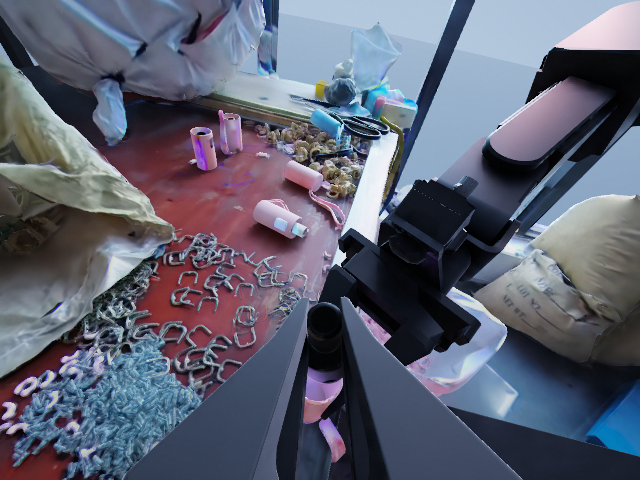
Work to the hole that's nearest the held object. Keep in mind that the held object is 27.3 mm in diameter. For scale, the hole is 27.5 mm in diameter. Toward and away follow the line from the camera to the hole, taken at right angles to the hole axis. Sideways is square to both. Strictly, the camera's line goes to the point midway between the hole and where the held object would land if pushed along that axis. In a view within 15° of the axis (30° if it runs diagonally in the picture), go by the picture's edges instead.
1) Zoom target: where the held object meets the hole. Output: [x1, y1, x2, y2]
[250, 290, 430, 470]
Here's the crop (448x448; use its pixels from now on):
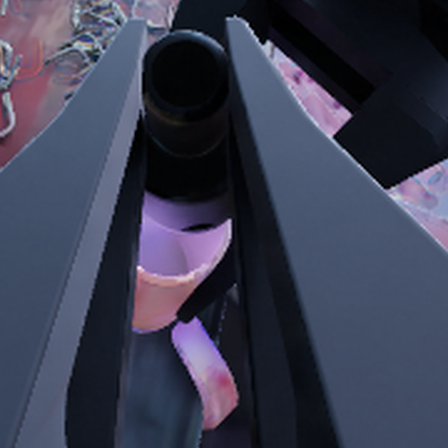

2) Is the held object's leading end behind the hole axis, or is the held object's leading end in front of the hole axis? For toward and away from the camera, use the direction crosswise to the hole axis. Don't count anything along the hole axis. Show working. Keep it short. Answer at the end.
Bottom at (188, 164), hole at (170, 210)
Gap along the axis ≈ 24.4 mm
Pushed straight in, it lands at (172, 201)
Its miss has a component of 8.9 px away from the viewer
Scale that way ≈ 4.29 px/mm
Offset = 8.9 / 4.29 = 2.1 mm
Answer: Behind

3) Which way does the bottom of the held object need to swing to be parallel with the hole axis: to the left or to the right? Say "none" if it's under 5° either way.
Left

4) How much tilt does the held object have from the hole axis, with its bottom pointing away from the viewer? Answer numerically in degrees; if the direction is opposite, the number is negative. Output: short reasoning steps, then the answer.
Bottom at (188, 164)
50 mm back along its center line: (185, 79)
If it were straight, that would be at (238, 47)
The difference has a component of 48.1 px toward the viewer
At about 5.57 px/mm, that's 48.1 / 5.57 = 8.6 mm
Its tail end leans asin(8.6 / 50) = 10° that way, so its bottom points away from the viewer
Answer: 10
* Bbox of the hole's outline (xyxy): [113, 152, 226, 275]
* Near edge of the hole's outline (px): (144, 269)
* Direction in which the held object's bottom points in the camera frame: [0.03, 0.62, 0.78]
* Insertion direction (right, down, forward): [-0.14, 0.70, 0.70]
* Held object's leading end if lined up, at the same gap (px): (186, 173)
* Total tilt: 12°
